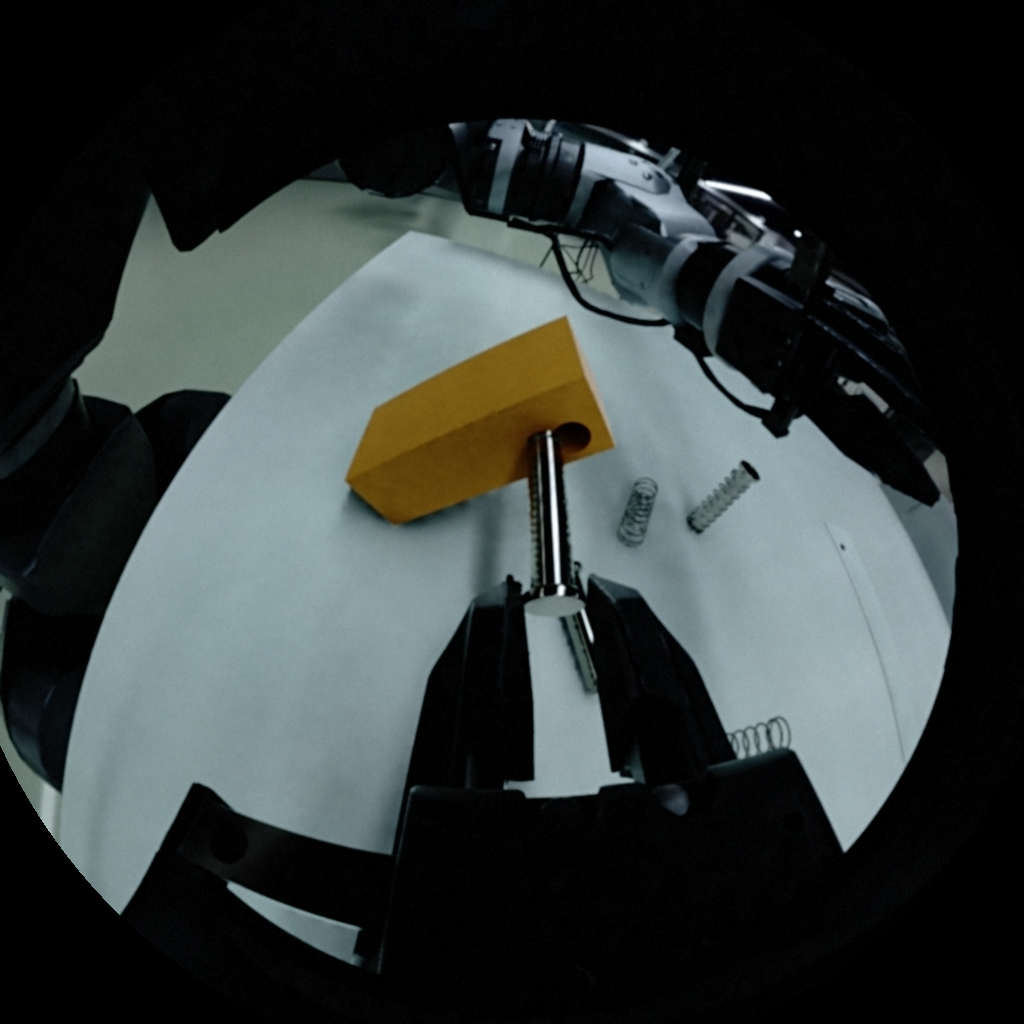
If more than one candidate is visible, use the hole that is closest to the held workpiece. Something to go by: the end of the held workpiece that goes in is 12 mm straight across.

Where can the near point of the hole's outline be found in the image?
[569, 422]

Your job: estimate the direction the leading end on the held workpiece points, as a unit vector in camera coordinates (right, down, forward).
[0.00, -0.83, 0.55]

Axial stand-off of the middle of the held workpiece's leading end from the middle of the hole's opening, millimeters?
1 mm

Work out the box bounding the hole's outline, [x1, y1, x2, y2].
[551, 422, 591, 453]

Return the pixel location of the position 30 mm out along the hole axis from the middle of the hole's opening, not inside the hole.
[581, 505]

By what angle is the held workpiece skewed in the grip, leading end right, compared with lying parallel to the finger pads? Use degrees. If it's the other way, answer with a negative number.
0

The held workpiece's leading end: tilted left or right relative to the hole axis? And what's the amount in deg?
Right, 1°

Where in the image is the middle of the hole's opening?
[571, 438]

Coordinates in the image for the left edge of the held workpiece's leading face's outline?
[526, 444]

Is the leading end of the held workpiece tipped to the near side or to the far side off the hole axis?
Near side

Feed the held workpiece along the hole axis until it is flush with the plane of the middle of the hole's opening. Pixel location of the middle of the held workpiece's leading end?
[543, 440]

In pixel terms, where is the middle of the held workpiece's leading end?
[544, 442]
